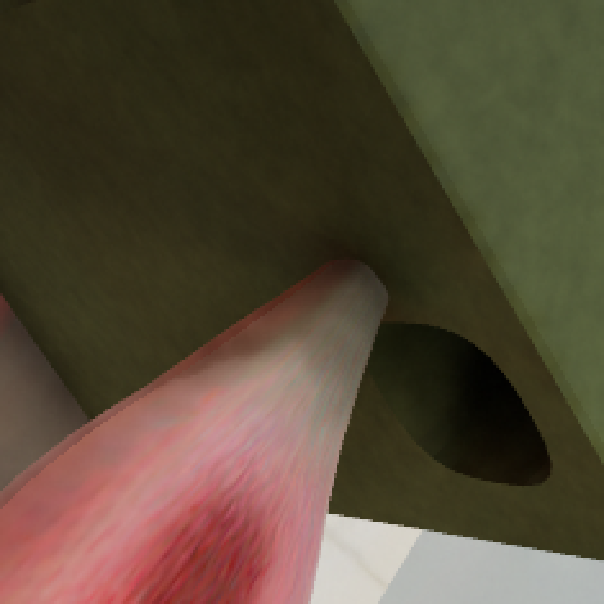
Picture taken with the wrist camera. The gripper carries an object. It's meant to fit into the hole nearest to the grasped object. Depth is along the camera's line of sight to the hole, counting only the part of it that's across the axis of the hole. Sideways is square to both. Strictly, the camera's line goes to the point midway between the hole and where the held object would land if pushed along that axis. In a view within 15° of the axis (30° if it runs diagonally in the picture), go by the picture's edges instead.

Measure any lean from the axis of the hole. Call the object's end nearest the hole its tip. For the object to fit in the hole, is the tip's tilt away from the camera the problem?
Yes
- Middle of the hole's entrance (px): (452,404)
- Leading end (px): (356,282)
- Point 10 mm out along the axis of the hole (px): (349,507)
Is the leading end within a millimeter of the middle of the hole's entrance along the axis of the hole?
Yes
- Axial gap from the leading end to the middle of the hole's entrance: 0 mm
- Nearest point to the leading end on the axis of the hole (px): (447,409)
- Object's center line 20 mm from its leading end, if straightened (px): (127,491)
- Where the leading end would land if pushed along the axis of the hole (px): (361,277)
